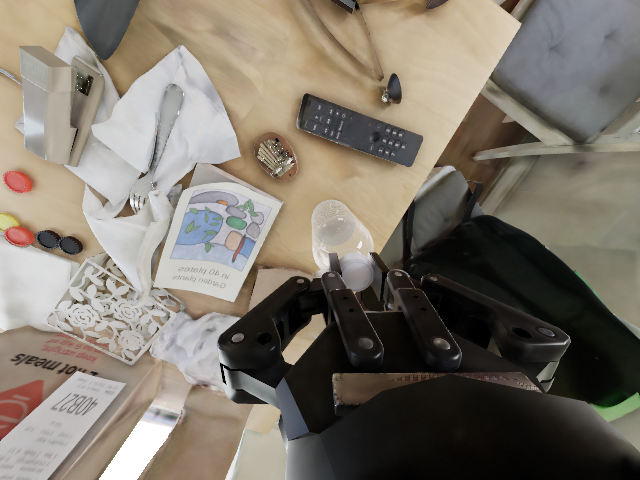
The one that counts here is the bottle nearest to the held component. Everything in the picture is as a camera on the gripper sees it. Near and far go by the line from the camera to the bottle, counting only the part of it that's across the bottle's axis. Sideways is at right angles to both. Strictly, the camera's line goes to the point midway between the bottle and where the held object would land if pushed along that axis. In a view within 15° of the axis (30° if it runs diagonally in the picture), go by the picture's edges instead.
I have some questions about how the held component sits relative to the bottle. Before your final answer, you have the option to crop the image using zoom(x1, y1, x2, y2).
zoom(280, 210, 380, 310)
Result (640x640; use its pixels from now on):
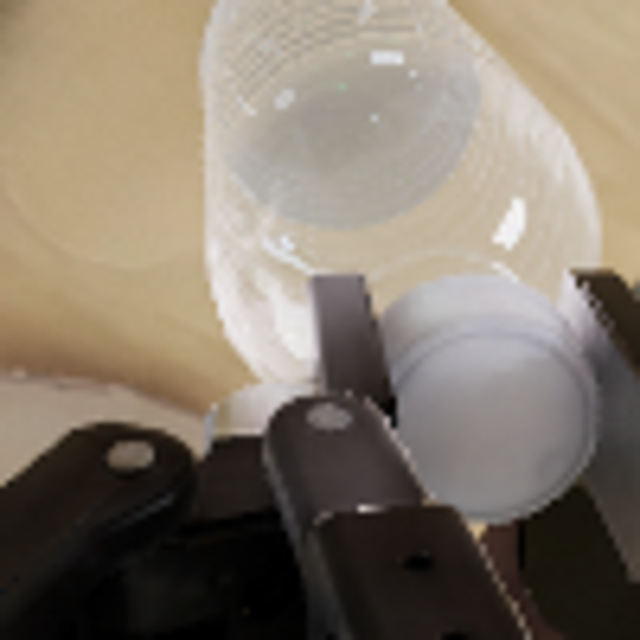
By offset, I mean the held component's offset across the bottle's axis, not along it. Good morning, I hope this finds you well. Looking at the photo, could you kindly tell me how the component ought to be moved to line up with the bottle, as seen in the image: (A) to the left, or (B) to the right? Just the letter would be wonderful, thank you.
A
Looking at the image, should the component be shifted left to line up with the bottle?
Yes
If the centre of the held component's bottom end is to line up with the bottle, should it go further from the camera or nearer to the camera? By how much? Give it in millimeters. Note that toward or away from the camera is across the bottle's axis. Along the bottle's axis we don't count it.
further, 1.5 mm
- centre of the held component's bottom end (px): (467, 380)
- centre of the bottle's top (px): (439, 346)
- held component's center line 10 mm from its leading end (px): (482, 418)
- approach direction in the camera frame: [-0.04, -0.31, 0.95]
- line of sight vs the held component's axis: 28 deg
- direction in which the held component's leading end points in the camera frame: [-0.02, -0.31, 0.95]
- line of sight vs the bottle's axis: 27 deg
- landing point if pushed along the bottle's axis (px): (447, 332)
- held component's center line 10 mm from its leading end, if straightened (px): (483, 418)
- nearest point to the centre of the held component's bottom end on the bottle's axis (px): (459, 395)
